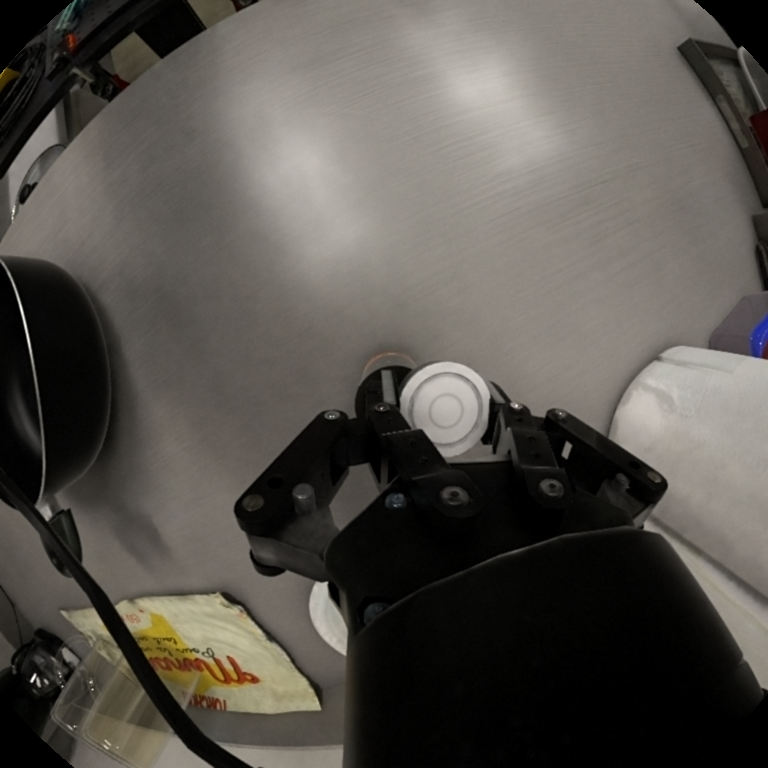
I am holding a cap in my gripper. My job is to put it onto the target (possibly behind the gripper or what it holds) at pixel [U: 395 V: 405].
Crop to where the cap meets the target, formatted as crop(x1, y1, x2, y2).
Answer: crop(280, 270, 520, 510)
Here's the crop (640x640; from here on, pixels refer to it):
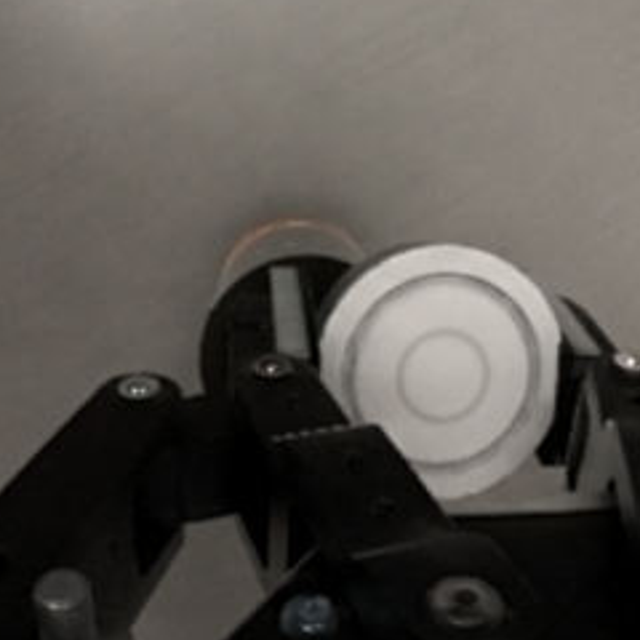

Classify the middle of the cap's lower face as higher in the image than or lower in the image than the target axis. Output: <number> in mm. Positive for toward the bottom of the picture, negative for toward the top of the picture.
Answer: -4.4

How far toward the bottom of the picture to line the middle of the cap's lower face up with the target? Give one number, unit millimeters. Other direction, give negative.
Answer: 4.4

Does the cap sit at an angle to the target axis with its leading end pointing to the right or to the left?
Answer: Left

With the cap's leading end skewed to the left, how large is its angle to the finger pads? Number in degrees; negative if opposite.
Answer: 1

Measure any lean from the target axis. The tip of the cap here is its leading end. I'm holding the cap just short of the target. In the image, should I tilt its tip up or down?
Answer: Up

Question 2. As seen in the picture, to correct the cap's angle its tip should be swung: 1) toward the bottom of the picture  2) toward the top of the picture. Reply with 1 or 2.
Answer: 2
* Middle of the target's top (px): [306, 361]
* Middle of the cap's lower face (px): [424, 361]

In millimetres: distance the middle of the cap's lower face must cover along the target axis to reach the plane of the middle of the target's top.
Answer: Hard to tell when looking along the axis: probably 4 to 21 mm. A side view would help.
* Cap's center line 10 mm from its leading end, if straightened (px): [434, 377]
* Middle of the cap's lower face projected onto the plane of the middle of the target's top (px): [410, 338]
